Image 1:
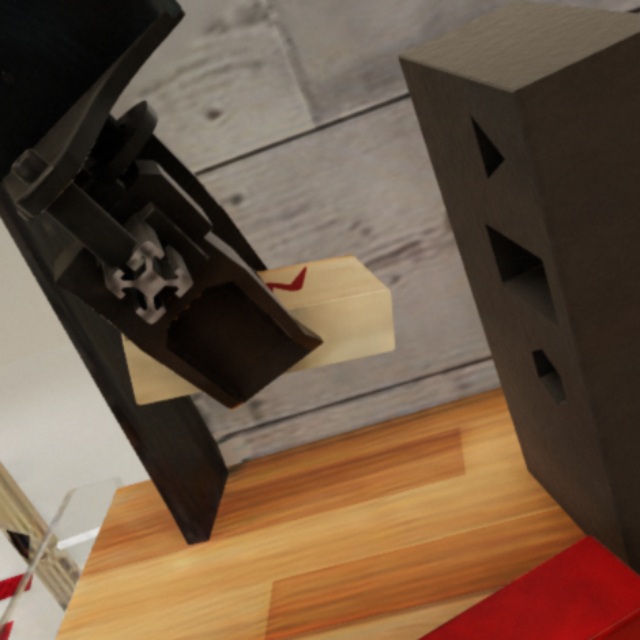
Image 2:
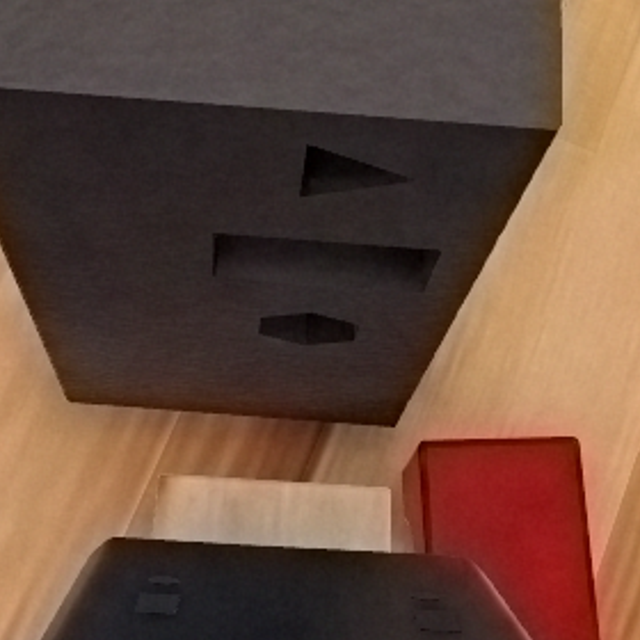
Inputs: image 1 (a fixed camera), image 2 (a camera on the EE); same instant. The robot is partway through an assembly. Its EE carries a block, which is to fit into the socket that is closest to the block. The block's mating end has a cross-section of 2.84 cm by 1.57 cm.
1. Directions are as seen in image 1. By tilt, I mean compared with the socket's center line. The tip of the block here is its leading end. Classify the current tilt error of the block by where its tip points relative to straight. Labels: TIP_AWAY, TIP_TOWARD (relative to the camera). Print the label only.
TIP_AWAY
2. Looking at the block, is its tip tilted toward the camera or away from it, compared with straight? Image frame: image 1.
away
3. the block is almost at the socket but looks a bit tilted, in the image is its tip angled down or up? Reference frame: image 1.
its tip is angled down.
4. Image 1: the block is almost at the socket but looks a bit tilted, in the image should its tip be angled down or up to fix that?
its tip should be angled up.
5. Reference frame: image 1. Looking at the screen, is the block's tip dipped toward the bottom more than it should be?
Yes
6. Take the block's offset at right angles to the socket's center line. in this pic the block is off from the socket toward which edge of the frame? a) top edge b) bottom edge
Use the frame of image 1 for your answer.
a
